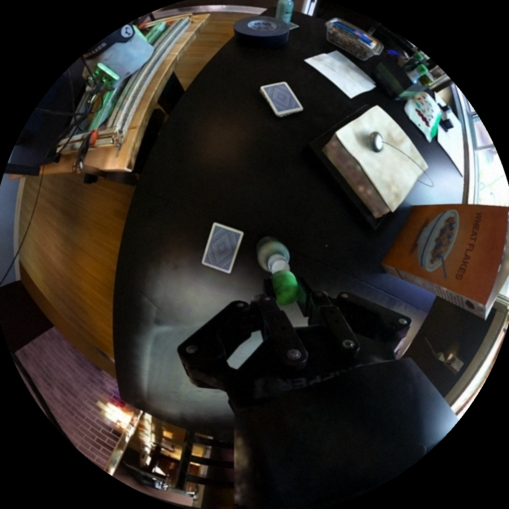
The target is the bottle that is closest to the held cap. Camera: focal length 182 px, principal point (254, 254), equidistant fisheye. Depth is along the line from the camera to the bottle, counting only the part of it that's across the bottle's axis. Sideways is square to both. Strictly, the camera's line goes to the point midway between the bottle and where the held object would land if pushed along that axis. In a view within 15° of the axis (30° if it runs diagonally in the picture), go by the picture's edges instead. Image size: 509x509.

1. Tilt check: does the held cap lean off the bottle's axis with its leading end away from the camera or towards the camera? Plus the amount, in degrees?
16° towards

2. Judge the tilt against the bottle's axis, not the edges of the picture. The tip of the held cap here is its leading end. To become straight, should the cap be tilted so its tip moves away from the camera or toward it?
It should be tilted so its tip moves away from the camera.

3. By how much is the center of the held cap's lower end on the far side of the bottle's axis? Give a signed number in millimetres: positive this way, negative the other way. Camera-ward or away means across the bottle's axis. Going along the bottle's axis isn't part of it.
+1

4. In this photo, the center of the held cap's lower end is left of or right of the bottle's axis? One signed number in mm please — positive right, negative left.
-4
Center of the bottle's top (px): (280, 269)
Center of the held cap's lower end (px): (281, 280)
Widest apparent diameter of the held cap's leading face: 26 px
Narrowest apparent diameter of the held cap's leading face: 21 px
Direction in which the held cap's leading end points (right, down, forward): [-0.05, -0.46, 0.89]
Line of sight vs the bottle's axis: 17°

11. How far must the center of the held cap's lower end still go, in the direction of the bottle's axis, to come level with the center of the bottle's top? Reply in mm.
Hard to tell at this size: probably 23 to 45 mm. A closer look would help.
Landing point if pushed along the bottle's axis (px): (277, 272)
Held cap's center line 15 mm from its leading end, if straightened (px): (284, 286)
